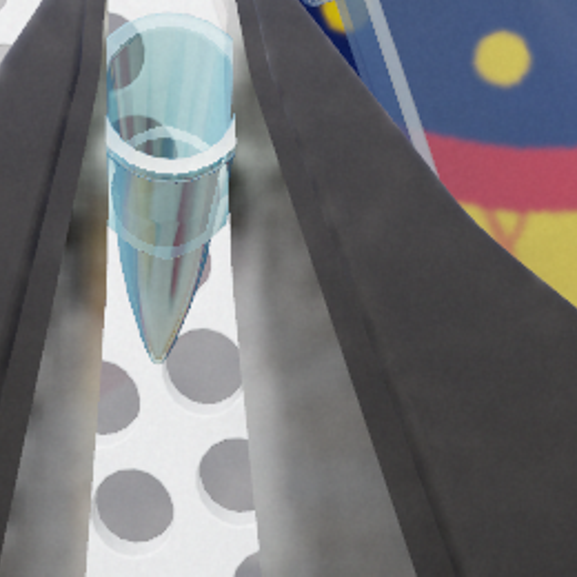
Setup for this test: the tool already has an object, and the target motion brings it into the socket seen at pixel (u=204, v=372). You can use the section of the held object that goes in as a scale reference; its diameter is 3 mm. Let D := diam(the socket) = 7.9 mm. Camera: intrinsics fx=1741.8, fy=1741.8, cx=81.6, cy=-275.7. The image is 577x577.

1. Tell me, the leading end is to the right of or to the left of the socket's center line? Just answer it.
Left
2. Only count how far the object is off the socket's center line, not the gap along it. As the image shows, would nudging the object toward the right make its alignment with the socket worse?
No
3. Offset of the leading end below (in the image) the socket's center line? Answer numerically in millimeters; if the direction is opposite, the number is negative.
-3
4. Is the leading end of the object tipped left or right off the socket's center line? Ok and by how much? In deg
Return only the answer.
Left, 5 degrees
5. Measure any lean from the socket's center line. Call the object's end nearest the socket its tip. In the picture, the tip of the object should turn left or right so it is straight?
right
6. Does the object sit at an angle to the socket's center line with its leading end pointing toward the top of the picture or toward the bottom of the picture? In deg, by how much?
Down, 25 degrees
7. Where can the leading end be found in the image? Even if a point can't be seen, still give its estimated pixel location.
(157, 356)
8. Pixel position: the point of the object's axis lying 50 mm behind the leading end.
(165, 200)
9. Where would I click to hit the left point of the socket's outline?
(162, 371)
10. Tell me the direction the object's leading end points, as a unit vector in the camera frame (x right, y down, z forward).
[0.03, 0.52, 0.85]
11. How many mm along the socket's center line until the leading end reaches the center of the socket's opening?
Hard to tell when looking along the axis: probably 0 to 15 mm. A look from the side would help.
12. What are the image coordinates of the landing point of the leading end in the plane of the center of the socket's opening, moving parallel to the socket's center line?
(163, 338)
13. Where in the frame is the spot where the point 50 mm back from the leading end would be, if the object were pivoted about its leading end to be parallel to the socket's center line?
(95, 556)
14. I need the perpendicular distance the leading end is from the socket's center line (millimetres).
5 mm
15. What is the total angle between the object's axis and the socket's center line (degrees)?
26 degrees
